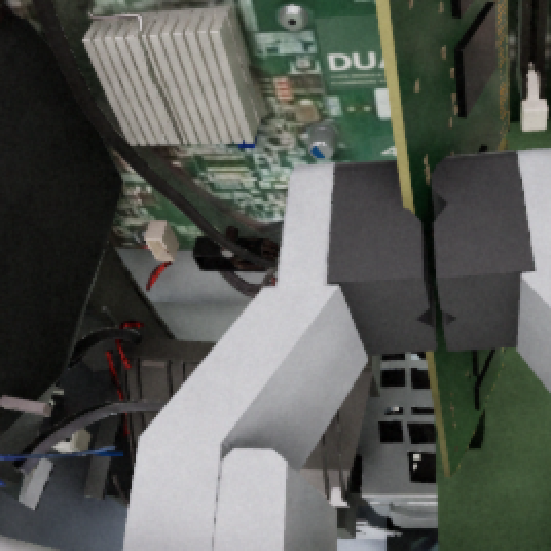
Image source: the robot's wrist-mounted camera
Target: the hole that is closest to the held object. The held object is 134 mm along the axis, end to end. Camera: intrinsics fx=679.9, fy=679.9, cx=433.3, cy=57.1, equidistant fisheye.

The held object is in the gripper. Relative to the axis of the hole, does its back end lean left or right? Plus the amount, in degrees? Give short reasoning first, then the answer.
Leading end at (477, 417)
50 mm back along its center line: (470, 262)
If it were straight, that would be at (477, 295)
The difference has a component of 6.8 px left
At about 7.11 px/mm, that's 6.8 / 7.11 = 1.0 mm
Its back end leans asin(1.0 / 50) = 1° that way, so its leading end points right
Answer: left, 1 deg
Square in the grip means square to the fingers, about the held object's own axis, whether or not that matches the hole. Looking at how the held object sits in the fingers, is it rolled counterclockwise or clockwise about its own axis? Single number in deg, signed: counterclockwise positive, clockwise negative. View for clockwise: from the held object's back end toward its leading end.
-24
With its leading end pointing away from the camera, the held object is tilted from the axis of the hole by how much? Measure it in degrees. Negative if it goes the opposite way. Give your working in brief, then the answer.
If it were straight, the held object would be seen about 20° from end-on
It's seen about 27° from end-on
Its back end leans 27 - 20 = 7° away from the camera, so its leading end points towards the camera
Answer: -7
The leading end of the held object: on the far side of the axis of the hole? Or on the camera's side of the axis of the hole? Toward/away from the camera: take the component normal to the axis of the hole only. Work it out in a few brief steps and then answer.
Leading end at (477, 417), hole at (470, 377)
Gap along the axis ≈ 13.5 mm
Pushed straight in, it lands at (477, 437)
Its miss has a component of 60.6 px towards the camera
Scale that way ≈ 4.06 px/mm
Offset = 60.6 / 4.06 = 14.9 mm
Answer: camera's side
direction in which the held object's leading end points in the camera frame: [0.07, 0.84, 0.54]
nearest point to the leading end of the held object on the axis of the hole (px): (470, 352)
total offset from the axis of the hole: 15.0 mm
